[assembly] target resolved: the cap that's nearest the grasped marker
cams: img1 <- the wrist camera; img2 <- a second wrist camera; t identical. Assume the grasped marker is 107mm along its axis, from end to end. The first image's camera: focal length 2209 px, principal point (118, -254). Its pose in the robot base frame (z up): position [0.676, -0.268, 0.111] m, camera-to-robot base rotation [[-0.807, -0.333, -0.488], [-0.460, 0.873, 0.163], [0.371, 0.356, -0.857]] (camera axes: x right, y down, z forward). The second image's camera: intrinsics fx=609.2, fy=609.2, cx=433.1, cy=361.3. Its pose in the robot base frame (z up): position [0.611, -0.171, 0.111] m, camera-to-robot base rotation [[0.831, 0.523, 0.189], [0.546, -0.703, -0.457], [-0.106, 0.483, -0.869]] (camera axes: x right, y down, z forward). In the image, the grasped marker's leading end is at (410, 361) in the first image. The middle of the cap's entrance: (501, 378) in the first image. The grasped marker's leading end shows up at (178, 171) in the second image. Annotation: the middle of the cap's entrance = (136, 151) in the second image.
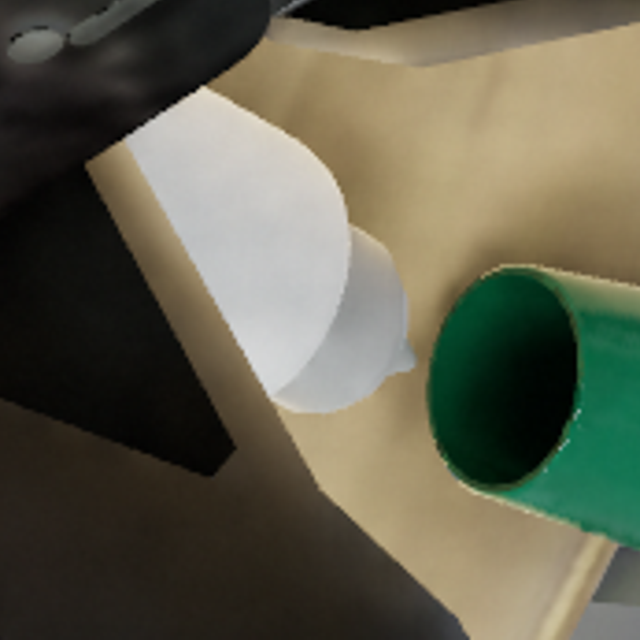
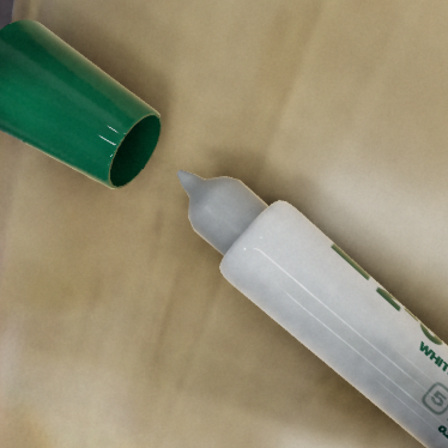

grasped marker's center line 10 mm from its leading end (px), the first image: (307, 309)
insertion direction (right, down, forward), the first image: [0.81, 0.33, 0.49]
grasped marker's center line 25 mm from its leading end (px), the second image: (293, 271)
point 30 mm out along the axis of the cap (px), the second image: (292, 250)
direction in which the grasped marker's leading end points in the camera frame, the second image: [-0.72, -0.64, -0.25]
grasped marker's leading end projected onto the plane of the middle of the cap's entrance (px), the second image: (139, 146)
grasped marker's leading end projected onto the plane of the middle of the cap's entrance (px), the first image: (492, 384)
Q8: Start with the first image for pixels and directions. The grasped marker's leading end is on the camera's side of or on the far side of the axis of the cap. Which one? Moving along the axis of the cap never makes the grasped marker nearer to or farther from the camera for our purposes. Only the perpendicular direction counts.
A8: far side
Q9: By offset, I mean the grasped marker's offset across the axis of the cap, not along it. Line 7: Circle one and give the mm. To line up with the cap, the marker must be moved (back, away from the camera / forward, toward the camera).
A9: Forward, toward the camera, 0.8 mm
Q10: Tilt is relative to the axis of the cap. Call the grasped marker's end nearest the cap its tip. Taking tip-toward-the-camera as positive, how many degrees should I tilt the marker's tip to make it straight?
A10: 5 degrees
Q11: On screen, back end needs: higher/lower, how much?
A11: Lower, 8°
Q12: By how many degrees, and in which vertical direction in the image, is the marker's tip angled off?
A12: 8° down
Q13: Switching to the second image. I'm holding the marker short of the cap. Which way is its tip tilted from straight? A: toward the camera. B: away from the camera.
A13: A
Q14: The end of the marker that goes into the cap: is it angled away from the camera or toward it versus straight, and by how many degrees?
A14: Toward the camera, 3°
